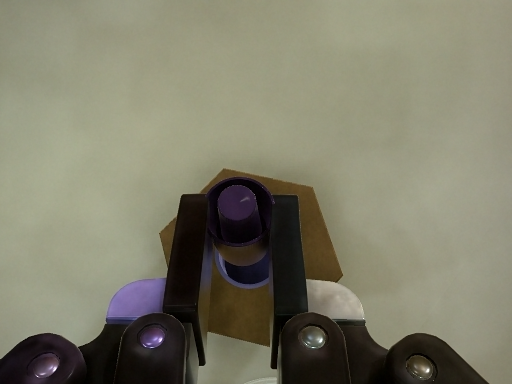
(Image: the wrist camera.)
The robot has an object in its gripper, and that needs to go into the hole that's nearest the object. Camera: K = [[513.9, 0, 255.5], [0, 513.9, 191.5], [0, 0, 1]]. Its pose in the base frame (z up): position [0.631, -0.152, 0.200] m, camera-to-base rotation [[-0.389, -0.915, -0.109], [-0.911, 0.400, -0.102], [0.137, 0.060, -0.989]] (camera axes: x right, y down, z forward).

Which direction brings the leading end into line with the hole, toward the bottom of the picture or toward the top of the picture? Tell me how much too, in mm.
down, 2 mm

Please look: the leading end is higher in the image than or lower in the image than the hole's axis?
higher

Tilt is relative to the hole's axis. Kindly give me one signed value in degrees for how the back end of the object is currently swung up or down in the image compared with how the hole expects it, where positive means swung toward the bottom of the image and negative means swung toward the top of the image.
-8°

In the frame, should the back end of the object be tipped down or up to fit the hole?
down

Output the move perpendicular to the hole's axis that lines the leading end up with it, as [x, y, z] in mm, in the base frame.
[-1.6, -0.1, 0.7]

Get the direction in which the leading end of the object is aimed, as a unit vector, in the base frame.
[-0.48, 0.04, -0.88]

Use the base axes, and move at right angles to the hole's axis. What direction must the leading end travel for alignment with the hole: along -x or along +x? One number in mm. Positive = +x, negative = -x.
-2

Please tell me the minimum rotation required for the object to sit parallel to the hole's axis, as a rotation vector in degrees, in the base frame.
[-4, -7, 2]
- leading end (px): [243, 239]
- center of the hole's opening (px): [249, 253]
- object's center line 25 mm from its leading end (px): [237, 207]
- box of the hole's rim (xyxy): [218, 223, 279, 284]
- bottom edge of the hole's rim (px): [249, 284]
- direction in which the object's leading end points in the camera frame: [0.03, 0.40, 0.92]
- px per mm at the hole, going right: 3.2

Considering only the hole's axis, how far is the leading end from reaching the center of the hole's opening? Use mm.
Can't tell exactly from nearly end-on: probably 6 to 23 mm. A side view would settle it.
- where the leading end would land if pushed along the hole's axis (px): [246, 248]
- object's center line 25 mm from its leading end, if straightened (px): [235, 220]
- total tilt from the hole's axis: 8°
